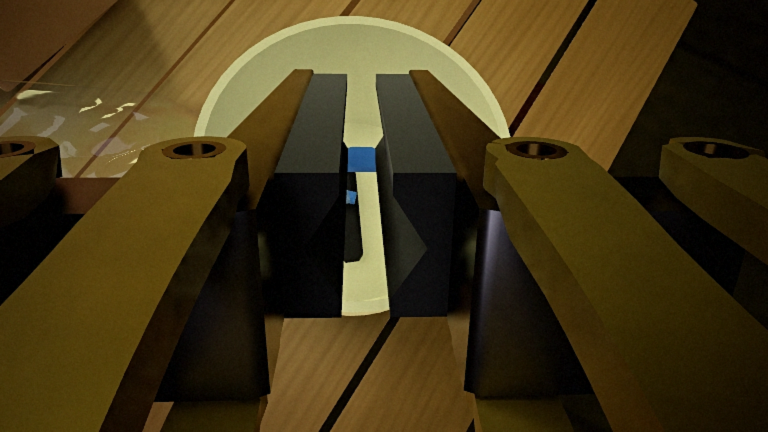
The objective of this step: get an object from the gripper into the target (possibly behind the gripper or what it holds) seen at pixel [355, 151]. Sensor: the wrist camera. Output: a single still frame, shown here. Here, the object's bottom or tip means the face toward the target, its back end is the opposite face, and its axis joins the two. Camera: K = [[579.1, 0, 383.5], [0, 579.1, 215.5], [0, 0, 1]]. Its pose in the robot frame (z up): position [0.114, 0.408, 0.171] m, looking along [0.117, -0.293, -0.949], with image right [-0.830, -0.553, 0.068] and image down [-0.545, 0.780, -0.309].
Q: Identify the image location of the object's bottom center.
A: x=361, y=161
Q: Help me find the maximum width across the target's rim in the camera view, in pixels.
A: 301 px
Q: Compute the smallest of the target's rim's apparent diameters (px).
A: 275 px
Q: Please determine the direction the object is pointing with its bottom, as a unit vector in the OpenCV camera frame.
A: [-0.05, 0.20, 0.98]
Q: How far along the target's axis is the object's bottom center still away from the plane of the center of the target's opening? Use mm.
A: 31 mm
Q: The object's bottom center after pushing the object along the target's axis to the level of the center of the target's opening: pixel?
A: x=357, y=203
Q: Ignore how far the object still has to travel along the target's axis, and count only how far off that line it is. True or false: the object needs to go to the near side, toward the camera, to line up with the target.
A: False
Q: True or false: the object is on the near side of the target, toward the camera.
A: True
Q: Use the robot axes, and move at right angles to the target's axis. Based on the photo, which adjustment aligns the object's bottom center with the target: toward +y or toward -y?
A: -y
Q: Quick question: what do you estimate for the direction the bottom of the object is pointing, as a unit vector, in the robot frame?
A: [0.05, -0.11, -0.99]
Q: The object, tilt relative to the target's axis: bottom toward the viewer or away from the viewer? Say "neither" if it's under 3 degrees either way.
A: Away
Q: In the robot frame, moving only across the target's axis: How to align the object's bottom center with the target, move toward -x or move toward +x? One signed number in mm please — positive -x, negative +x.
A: -10
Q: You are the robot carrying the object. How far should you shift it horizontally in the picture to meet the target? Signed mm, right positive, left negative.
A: -2 mm
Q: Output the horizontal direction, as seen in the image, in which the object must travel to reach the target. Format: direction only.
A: left
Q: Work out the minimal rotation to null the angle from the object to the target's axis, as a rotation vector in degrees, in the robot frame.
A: [6, 3, 0]
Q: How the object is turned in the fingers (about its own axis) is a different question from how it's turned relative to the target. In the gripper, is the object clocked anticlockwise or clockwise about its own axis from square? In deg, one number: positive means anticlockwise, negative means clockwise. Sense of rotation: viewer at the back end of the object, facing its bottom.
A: 0
